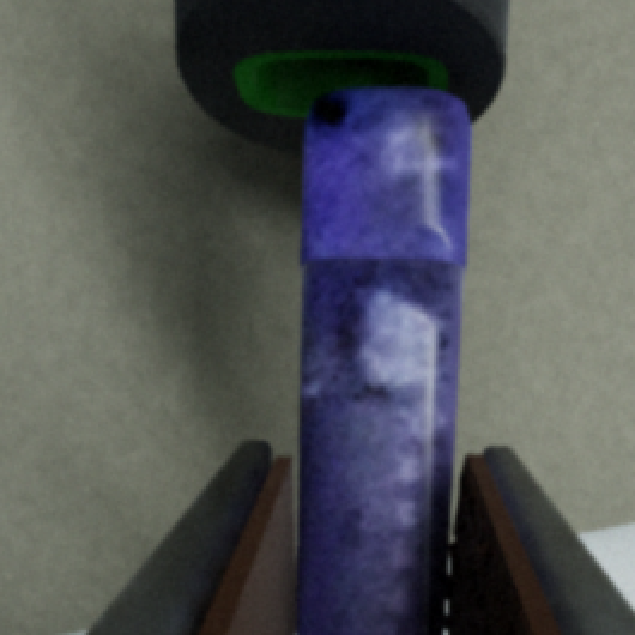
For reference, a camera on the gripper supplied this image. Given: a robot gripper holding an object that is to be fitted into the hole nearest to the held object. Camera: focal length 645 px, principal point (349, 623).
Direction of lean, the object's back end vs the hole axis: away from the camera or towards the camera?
Towards
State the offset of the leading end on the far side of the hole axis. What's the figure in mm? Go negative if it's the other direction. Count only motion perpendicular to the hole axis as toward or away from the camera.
-1.9
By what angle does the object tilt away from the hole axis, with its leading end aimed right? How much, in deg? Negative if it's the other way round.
0
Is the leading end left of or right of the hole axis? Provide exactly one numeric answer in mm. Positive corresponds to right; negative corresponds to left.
5.9
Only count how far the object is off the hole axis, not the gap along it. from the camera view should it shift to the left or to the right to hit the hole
to the left
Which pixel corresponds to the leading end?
(388, 108)
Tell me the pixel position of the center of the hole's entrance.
(341, 87)
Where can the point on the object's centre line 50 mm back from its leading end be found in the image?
(374, 515)
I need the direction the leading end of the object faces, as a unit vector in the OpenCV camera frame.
[0.03, -0.98, -0.17]
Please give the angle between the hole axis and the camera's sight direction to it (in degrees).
64 deg
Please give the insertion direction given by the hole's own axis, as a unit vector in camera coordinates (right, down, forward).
[0.02, -0.97, -0.23]
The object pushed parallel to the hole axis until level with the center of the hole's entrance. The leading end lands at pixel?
(389, 79)
